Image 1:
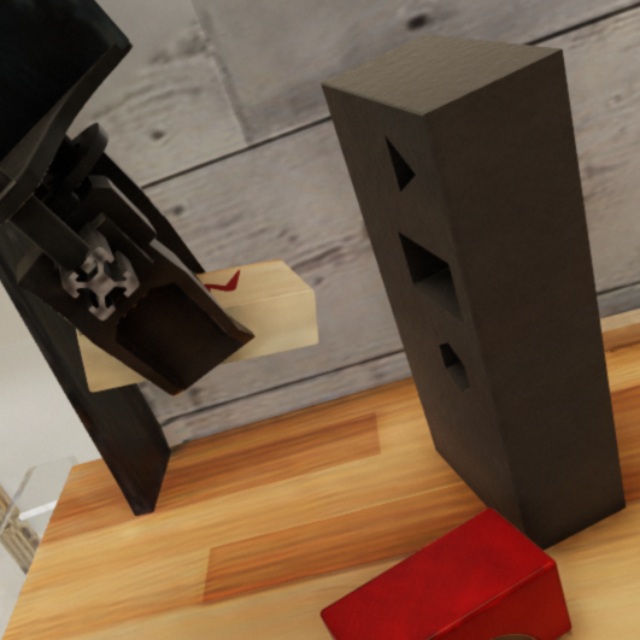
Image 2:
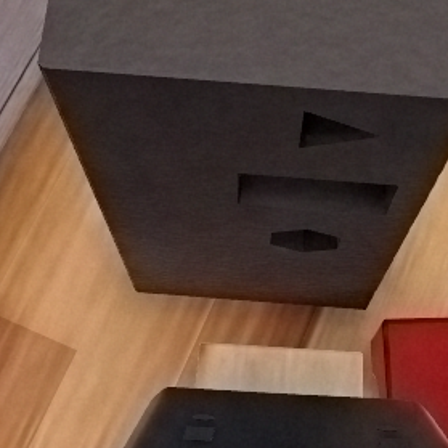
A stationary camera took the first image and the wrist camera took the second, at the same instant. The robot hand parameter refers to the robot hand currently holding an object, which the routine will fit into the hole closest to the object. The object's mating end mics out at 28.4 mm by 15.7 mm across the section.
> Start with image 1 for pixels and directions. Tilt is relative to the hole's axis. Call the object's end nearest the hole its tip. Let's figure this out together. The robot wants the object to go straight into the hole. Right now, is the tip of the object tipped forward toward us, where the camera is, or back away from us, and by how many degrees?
Back away from us, 8 degrees.
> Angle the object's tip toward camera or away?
toward
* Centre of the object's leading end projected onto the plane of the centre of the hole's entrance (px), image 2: [291, 178]
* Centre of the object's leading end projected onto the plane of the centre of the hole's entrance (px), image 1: [414, 244]
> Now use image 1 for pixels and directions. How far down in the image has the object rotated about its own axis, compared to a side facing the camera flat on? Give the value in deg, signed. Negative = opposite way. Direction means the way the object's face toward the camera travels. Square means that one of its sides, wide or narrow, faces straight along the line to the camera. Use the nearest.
22
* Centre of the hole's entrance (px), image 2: [314, 195]
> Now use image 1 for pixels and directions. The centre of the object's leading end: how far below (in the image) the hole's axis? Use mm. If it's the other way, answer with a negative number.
-9.7
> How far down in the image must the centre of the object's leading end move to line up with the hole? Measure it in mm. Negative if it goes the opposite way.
9.7
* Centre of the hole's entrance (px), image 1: [429, 275]
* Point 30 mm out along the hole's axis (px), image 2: [306, 344]
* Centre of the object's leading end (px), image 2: [279, 363]
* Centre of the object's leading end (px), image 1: [300, 299]
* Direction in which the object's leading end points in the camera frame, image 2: [0.06, -0.80, 0.60]
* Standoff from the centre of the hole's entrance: 35.4 mm
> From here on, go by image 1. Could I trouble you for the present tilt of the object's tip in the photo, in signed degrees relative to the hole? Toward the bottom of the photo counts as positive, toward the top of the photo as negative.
+15°
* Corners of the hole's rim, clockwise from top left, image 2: [237, 173], [399, 185], [385, 215], [237, 204]
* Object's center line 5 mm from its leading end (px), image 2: [277, 389]
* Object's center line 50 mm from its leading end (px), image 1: [118, 332]
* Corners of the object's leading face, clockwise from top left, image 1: [283, 257], [315, 289], [319, 344], [287, 308]
